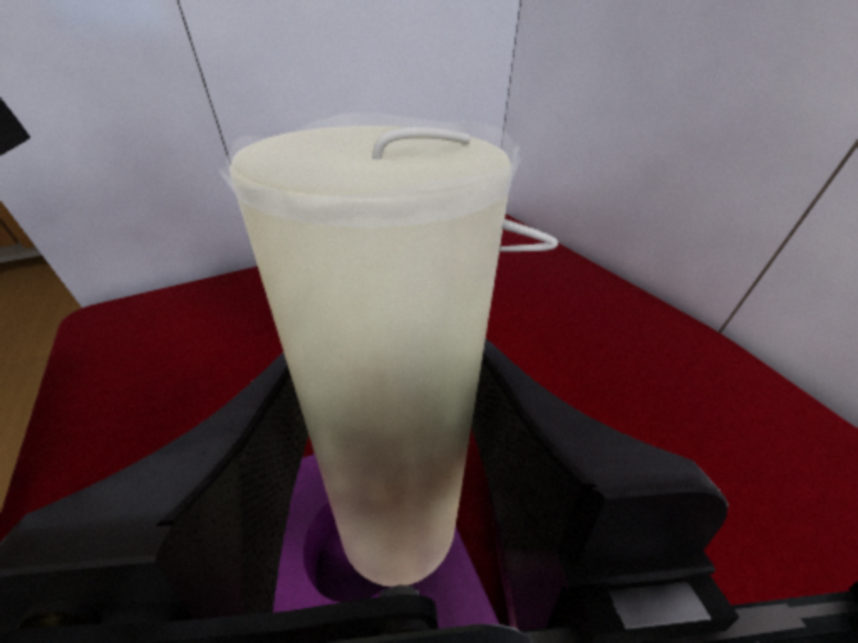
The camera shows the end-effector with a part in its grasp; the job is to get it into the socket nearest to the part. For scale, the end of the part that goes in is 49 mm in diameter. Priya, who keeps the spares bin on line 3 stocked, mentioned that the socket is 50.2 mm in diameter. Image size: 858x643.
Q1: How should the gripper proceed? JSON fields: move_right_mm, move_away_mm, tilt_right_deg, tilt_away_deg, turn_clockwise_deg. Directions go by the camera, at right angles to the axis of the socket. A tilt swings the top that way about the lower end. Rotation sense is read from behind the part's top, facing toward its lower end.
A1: {"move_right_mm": -20.1, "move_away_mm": 8.5, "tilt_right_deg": -1, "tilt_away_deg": -1, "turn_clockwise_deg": 0}

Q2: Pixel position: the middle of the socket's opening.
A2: (356, 539)

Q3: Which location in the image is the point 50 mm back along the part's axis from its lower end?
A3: (394, 458)

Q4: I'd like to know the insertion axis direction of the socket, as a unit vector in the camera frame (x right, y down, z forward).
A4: [-0.02, 0.77, 0.64]

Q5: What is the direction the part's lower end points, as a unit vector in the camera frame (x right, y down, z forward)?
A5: [-0.03, 0.79, 0.62]

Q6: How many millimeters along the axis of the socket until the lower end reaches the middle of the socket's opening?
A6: 27.2 mm

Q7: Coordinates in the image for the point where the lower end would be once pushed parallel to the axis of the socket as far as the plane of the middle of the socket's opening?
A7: (400, 545)

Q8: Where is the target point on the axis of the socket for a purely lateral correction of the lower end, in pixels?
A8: (349, 515)

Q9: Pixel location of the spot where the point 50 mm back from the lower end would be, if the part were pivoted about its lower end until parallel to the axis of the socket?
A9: (393, 461)

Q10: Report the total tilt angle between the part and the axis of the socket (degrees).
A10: 1.4 degrees
